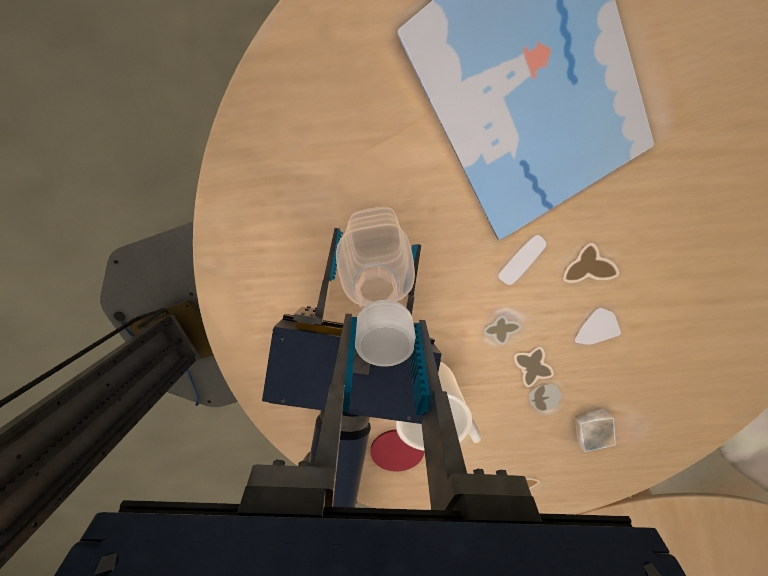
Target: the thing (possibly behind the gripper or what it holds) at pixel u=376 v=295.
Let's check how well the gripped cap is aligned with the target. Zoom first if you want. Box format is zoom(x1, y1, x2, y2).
zoom(310, 240, 440, 370)
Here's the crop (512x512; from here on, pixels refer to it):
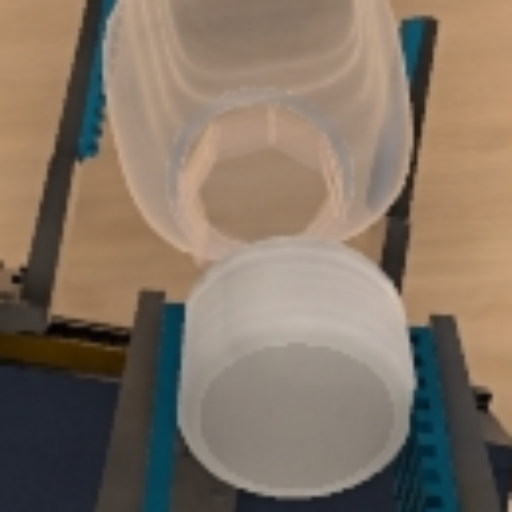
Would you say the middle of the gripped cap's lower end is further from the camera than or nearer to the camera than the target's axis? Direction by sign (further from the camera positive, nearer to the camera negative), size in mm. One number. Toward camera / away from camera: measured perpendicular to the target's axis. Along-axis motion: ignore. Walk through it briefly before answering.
Leading end at (293, 318), target at (262, 219)
Gap along the axis ≈ 19.8 mm
Pushed straight on, it lands at (289, 263)
Its miss has a component of 45.1 px further from the camera
Scale that way ≈ 5.66 px/mm
Offset = 45.1 / 5.66 = 8.0 mm
So: 8.0
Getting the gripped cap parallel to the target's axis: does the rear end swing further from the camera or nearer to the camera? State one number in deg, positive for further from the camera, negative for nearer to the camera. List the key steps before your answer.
Leading end at (293, 318)
20 mm back along its center line: (296, 410)
If it were straight, that would be at (297, 386)
The difference has a component of 25.8 px further from the camera
At about 6.53 px/mm, that's 25.8 / 6.53 = 4.0 mm
Its rear end leans asin(4.0 / 20) = 12° that way, so its leading end points nearer to the camera
So: -12
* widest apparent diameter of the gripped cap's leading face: 213 px
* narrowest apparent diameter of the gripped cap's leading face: 168 px
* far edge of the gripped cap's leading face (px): (295, 398)
